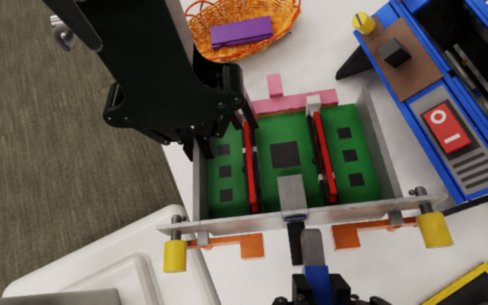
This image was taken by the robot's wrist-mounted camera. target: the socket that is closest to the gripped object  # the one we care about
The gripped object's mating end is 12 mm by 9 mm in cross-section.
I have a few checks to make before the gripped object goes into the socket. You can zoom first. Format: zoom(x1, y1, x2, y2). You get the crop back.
zoom(250, 195, 360, 305)
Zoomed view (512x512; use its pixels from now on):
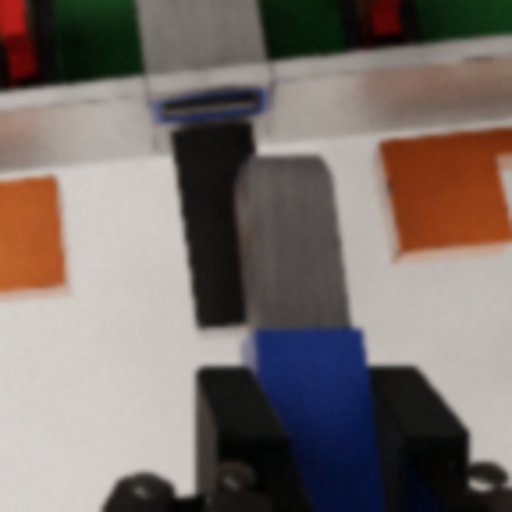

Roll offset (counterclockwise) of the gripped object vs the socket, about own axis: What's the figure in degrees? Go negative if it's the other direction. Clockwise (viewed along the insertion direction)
-9

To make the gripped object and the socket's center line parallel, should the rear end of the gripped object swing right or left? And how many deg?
right, 3°

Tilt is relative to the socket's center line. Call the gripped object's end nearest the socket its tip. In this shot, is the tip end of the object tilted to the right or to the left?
It's tilted to the right.

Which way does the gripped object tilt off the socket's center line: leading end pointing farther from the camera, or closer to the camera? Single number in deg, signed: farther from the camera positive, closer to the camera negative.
2

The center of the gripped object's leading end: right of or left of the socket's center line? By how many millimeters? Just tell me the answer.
right, 8 mm

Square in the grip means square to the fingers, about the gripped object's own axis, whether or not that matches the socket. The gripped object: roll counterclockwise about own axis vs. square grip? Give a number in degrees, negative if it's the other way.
0
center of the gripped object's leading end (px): (280, 160)
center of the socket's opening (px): (211, 107)
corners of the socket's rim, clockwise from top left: (163, 102), (258, 92), (257, 111), (165, 120)
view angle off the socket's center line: 76°
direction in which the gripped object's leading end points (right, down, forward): [-0.01, -0.88, 0.48]
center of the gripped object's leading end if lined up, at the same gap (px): (219, 164)
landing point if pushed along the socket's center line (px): (270, 103)
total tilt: 4°
